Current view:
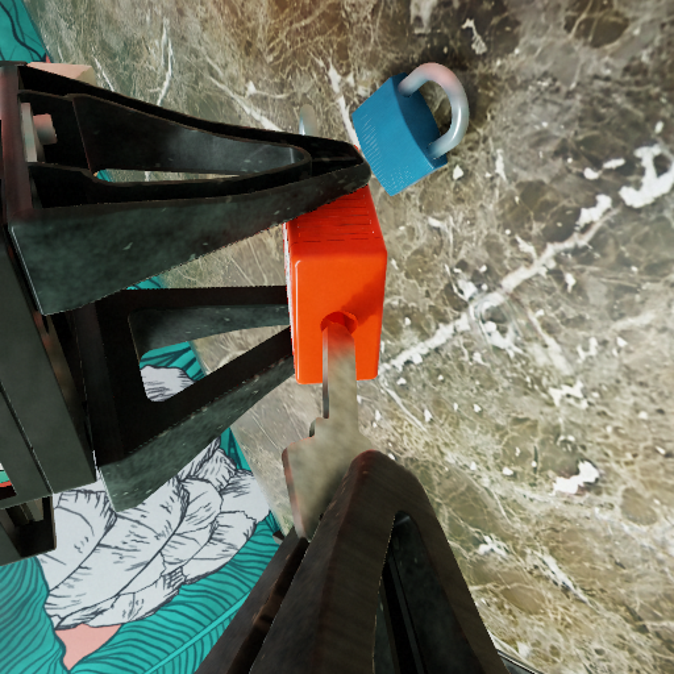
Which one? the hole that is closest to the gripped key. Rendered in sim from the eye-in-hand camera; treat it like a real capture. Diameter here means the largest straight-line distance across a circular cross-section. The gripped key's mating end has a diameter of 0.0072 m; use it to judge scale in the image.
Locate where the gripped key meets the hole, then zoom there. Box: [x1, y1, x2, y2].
[260, 260, 420, 420]
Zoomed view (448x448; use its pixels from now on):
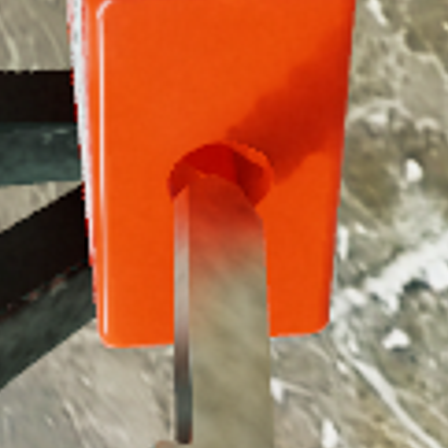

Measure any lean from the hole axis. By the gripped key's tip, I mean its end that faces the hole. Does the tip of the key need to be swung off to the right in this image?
No.

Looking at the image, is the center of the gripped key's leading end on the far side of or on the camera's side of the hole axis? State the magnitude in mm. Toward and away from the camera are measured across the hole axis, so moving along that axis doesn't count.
0 mm

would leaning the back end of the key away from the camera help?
yes

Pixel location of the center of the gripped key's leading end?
(218, 186)

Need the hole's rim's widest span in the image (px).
106

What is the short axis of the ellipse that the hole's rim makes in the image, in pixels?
76

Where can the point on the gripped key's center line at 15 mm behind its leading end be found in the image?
(221, 324)

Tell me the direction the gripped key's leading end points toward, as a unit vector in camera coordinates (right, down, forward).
[-0.01, -0.68, 0.73]

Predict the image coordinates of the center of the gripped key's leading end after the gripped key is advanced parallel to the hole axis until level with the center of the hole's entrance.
(217, 180)

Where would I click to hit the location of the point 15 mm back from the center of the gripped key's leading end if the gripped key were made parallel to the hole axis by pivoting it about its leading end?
(242, 325)
